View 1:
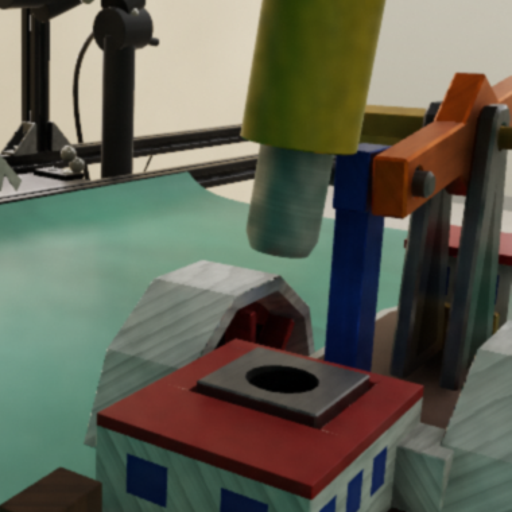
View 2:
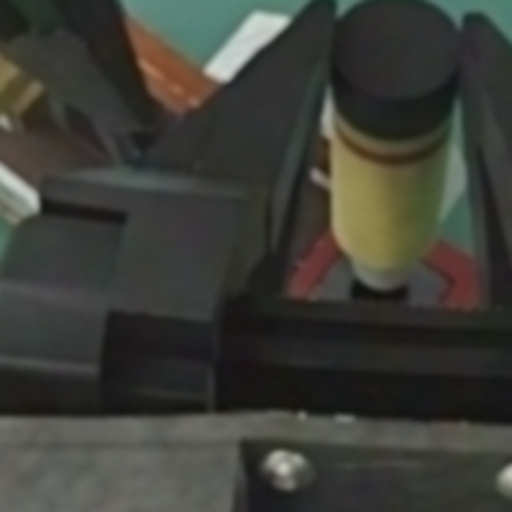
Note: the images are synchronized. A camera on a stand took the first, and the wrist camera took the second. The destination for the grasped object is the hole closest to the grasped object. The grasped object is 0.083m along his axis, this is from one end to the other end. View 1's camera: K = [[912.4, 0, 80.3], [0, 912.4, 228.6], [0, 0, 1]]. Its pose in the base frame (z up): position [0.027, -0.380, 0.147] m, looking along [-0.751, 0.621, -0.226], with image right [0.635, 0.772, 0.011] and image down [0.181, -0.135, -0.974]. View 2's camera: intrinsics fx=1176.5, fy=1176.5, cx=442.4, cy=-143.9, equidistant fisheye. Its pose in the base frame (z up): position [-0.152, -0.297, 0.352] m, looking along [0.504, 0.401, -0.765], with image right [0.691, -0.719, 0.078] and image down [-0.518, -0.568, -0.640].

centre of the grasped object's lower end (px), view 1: [279, 250]
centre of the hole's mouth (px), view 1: [282, 378]
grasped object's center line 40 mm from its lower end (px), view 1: [315, 44]
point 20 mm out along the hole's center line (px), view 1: [288, 284]
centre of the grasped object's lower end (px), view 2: [384, 266]
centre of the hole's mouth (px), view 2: [379, 295]
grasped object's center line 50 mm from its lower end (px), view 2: [390, 149]
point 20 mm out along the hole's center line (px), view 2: [382, 267]
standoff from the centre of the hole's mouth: 27 mm
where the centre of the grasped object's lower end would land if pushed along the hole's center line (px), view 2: [380, 303]
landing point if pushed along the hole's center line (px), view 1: [271, 378]
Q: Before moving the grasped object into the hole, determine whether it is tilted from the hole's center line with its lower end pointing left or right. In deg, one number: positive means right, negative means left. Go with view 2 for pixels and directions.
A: +1
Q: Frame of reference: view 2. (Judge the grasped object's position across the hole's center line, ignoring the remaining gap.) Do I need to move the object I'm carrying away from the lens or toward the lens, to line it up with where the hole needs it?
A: I need to move it away from the lens.
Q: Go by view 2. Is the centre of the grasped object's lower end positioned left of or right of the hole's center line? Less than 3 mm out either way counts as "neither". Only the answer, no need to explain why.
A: neither
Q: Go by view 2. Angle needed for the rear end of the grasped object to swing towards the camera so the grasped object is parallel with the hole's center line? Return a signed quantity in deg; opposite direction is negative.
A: +6
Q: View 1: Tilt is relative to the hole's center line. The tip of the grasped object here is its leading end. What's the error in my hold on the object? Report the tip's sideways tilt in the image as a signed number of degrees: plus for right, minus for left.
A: -6°
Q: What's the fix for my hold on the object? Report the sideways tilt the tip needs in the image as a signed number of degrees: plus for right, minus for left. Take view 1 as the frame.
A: 6°
